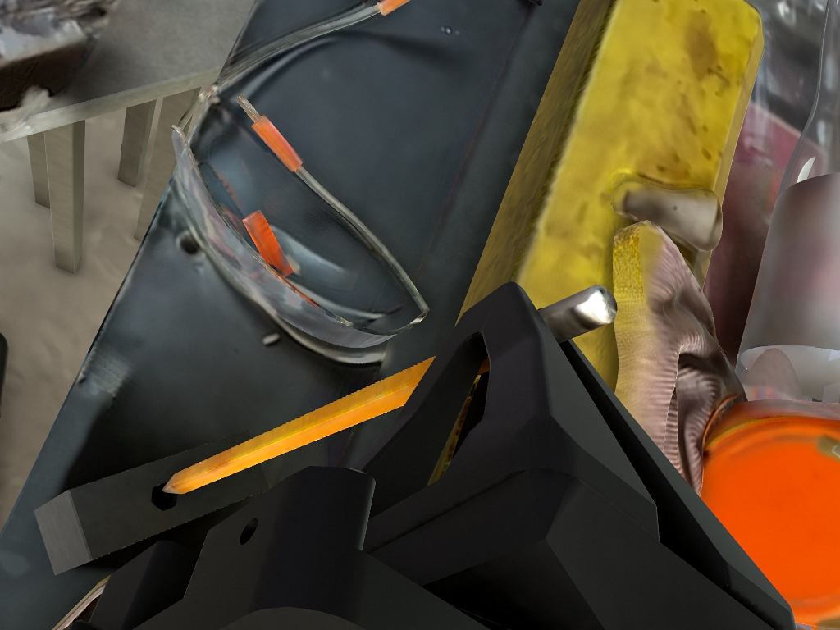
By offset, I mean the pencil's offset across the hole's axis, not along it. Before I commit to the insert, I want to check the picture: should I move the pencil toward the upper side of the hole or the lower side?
Move it toward the lower side in the picture.
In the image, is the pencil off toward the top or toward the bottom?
Top
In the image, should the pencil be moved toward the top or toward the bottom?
Bottom
